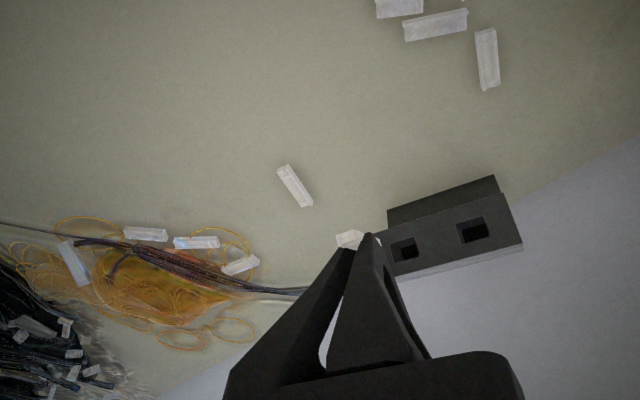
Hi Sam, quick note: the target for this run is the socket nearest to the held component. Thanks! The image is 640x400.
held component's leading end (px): (373, 246)
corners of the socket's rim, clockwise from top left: (389, 243), (414, 236), (419, 256), (394, 263)
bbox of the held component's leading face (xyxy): [364, 239, 382, 254]
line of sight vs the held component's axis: 20.6 degrees
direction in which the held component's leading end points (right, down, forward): [0.46, 0.21, 0.87]
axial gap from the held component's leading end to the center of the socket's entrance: 16.4 mm
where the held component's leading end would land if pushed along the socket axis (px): (385, 250)
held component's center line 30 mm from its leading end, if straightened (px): (346, 237)

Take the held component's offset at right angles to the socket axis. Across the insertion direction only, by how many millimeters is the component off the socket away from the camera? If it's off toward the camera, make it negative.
+8.9 mm

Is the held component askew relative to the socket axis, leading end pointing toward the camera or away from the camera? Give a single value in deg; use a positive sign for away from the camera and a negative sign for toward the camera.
+0.2

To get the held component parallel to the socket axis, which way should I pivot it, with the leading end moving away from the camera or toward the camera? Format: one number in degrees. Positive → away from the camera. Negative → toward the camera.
-0.2
